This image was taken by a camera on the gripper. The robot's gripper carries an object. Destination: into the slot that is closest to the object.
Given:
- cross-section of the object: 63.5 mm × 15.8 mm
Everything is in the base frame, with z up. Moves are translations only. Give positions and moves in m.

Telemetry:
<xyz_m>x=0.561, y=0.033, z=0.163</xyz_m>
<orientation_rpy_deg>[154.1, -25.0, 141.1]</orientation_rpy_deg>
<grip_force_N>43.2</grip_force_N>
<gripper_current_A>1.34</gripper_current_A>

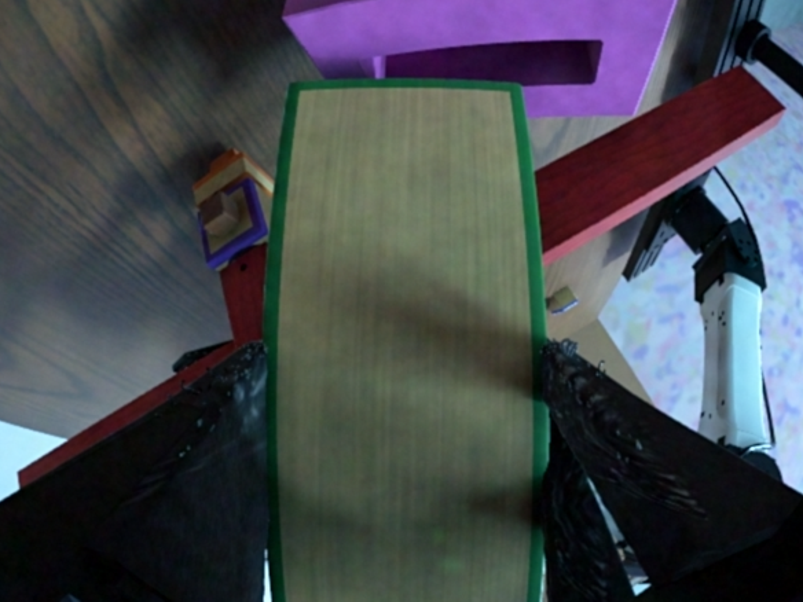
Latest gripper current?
1.34 A
